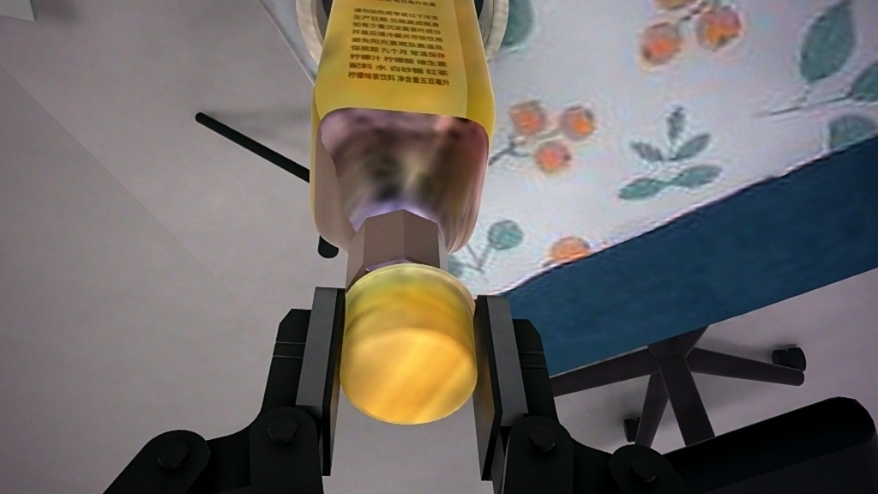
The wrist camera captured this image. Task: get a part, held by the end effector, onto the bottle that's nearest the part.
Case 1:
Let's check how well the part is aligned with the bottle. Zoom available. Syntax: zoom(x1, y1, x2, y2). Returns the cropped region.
zoom(290, 180, 540, 430)
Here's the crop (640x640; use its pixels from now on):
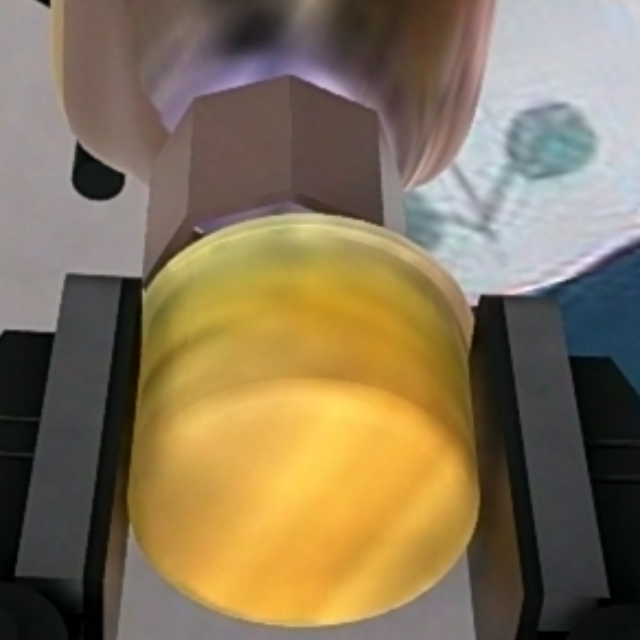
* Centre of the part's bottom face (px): (304, 343)
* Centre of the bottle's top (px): (277, 292)
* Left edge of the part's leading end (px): (132, 343)
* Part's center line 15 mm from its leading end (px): (304, 460)
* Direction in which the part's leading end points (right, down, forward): [-0.03, -0.62, 0.79]
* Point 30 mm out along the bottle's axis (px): (275, 526)
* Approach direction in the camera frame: [-0.04, -0.63, 0.77]
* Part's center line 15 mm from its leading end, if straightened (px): (305, 461)
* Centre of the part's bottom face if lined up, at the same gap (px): (276, 358)
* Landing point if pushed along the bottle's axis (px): (304, 278)
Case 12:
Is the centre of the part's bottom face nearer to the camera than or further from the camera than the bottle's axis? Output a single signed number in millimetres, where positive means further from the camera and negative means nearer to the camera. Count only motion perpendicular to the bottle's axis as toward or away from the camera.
-1.9
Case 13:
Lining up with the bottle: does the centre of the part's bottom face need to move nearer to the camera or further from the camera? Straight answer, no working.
Further
